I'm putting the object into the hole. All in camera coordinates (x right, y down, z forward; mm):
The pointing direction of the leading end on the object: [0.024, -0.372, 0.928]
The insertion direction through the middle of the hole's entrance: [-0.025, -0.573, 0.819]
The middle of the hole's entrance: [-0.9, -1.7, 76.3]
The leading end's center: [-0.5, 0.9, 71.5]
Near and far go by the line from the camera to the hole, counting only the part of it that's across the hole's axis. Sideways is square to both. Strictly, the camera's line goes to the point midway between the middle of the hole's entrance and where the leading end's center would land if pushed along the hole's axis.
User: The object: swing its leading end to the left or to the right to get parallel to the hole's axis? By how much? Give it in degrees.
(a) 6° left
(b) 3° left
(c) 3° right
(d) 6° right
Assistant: b
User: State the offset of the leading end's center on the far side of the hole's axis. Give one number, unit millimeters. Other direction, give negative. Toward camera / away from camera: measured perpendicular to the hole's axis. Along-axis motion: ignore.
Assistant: -0.6
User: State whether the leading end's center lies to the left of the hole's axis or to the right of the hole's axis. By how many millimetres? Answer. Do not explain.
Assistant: right, 0.2 mm
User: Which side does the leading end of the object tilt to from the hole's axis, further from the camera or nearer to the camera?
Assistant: further
